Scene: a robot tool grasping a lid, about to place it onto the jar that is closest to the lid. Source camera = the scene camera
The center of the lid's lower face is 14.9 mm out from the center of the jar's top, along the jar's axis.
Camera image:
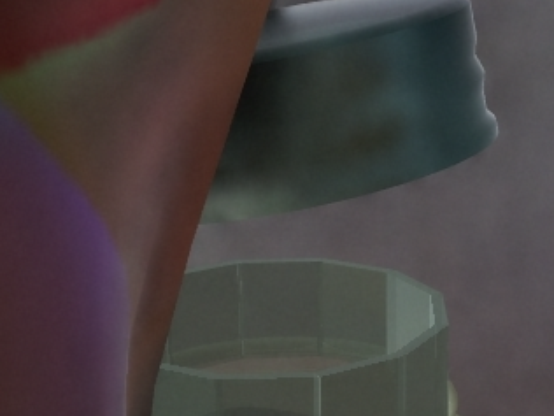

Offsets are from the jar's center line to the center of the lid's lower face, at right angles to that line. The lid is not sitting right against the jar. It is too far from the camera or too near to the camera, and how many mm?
Too far from the camera, by 5.8 mm.

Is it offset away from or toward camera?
Away

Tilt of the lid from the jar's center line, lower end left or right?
Right

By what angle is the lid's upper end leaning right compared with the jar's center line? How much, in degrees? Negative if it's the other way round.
-10.6

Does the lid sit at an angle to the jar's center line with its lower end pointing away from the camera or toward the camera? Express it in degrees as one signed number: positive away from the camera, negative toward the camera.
-3.7

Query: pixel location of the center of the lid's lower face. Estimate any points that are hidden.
x=302, y=168

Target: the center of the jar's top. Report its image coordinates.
x=274, y=312

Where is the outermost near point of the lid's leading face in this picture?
x=302, y=213

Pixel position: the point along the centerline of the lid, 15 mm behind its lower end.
x=274, y=37

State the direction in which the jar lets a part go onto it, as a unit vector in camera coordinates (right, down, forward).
[-0.02, 0.97, 0.26]

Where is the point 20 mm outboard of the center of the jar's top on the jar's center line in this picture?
x=270, y=136

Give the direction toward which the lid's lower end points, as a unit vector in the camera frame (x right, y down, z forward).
[0.17, 0.96, 0.22]

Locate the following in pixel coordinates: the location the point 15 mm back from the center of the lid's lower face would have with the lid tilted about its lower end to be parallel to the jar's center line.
x=299, y=36

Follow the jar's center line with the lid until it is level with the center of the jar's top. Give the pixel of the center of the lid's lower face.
x=304, y=293
